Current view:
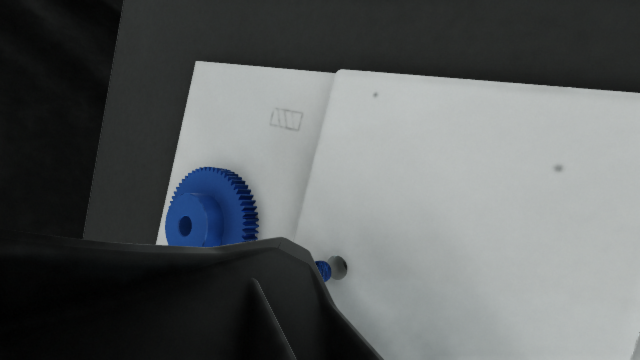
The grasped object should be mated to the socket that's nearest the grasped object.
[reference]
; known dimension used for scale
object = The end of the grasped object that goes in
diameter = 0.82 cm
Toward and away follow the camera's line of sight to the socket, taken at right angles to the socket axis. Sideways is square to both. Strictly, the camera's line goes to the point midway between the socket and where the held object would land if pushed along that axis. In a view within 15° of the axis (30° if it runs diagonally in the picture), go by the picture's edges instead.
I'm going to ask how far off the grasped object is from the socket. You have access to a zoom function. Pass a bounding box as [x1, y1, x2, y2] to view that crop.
[270, 220, 370, 320]
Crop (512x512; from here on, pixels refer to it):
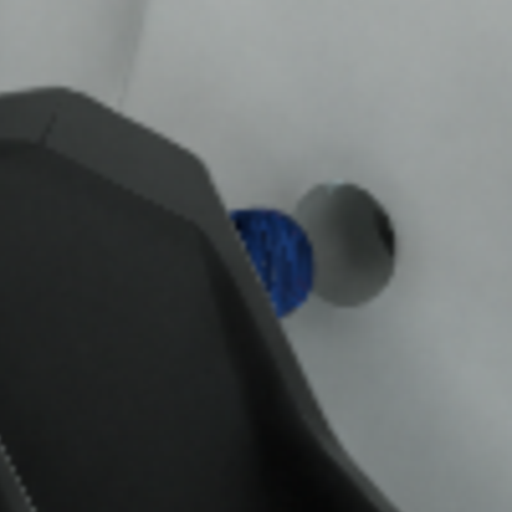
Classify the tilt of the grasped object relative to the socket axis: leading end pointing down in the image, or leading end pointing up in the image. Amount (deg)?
2° down
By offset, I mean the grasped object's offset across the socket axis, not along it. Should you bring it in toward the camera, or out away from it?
In toward the camera
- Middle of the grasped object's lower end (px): (265, 263)
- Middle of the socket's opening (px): (340, 244)
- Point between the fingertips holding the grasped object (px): (45, 211)
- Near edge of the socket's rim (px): (390, 227)
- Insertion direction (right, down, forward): [0.53, 0.07, 0.85]
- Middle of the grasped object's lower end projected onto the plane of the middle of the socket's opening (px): (300, 252)
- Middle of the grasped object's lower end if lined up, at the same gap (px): (306, 255)
